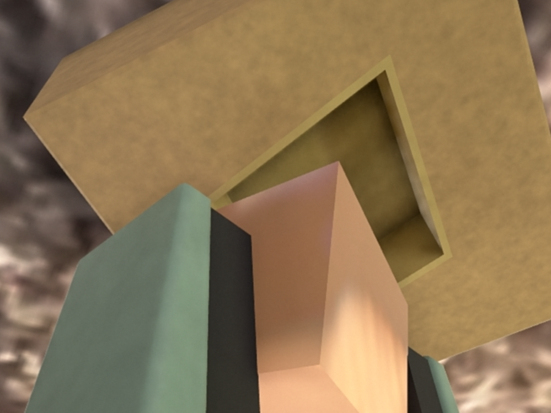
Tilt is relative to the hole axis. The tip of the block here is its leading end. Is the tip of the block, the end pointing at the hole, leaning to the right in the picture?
Yes
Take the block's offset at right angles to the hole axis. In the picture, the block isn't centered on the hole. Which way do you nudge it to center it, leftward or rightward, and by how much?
Rightward, 10 mm
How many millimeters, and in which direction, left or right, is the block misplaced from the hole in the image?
10 mm, left
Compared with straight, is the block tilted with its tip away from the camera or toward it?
It's tilted with its tip toward the camera.
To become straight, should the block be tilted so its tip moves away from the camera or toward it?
It should be tilted so its tip moves away from the camera.
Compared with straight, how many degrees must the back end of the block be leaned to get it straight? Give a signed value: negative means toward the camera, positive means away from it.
-18.7°
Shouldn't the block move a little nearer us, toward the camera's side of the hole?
No
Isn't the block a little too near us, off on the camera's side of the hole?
Yes
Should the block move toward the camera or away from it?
away
